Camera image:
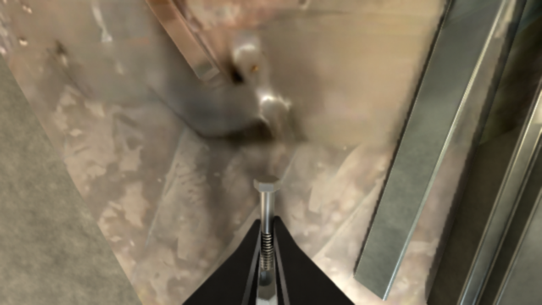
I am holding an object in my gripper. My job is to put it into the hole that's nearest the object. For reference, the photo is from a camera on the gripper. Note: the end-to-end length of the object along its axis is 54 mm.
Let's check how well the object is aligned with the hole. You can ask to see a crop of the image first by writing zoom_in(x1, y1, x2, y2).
zoom_in(200, 205, 300, 305)
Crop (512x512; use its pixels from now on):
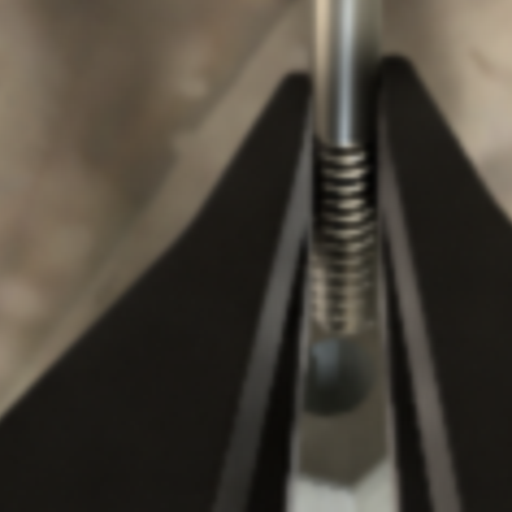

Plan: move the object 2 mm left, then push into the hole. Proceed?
Not yet. Tilt the object's back end 5° left, pivoting on its leading end. Then make that move, and slide it straight in.
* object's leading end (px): [345, 311]
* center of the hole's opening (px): [331, 376]
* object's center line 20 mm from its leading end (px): [345, 156]
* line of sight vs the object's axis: 48°
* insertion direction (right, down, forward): [0.09, 0.98, 0.19]
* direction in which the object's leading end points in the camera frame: [0.00, 0.98, 0.19]
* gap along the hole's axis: 8 mm
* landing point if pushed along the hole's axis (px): [352, 372]
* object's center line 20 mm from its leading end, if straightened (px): [329, 157]
